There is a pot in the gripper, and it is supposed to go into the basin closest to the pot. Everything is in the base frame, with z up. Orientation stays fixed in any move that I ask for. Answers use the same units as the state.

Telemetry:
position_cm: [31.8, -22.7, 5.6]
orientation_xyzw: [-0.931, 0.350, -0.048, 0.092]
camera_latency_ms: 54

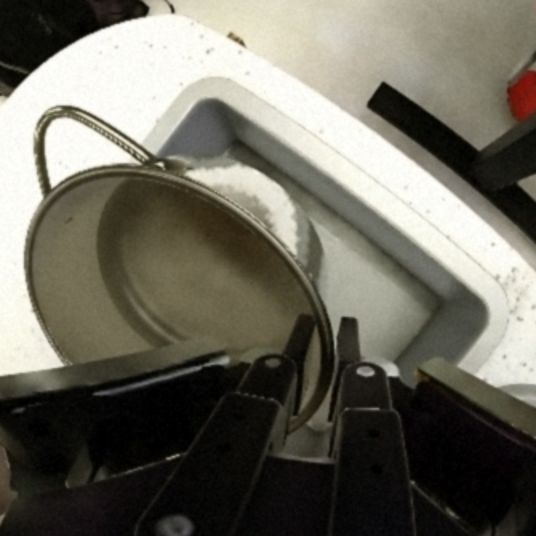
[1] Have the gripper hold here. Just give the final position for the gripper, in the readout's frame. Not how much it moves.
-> [31.8, -22.7, 5.6]
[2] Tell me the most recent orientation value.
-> [-0.931, 0.350, -0.048, 0.092]
